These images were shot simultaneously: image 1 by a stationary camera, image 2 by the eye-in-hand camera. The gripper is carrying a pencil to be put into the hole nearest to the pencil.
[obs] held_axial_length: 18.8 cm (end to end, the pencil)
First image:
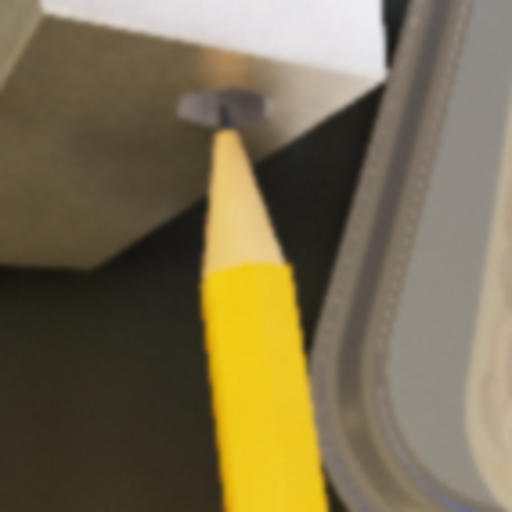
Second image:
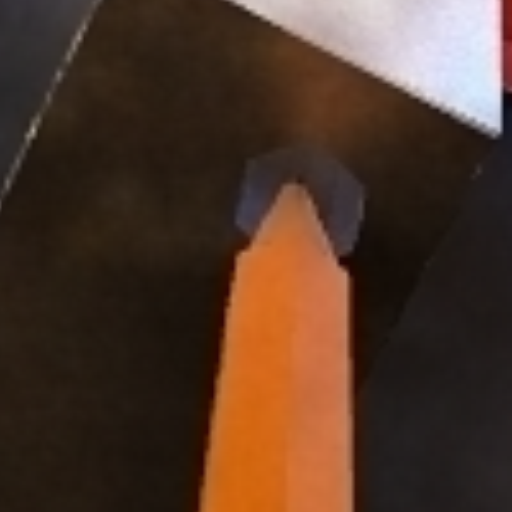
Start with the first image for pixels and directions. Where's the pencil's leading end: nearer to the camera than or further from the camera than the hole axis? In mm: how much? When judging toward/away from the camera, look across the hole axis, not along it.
nearer, 3 mm
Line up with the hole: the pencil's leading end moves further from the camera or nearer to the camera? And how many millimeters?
further, 3 mm
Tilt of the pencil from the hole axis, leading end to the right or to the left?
left
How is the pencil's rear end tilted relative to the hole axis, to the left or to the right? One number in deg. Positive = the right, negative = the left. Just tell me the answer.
5.7
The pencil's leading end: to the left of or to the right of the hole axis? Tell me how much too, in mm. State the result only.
0 mm
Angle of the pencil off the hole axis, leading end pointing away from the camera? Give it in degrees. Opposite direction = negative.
3.3
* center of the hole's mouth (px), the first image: (226, 108)
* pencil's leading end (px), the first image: (222, 105)
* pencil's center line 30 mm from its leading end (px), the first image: (267, 448)
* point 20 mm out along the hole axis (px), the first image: (230, 323)
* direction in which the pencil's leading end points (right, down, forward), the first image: [-0.16, -0.92, 0.36]
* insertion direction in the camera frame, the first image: [-0.05, -0.95, 0.32]
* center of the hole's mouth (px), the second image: (300, 205)
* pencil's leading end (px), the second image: (295, 177)
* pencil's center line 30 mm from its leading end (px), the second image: (278, 435)
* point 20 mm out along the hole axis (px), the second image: (258, 380)
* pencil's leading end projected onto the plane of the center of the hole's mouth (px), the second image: (296, 172)
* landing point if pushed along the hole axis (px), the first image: (222, 98)
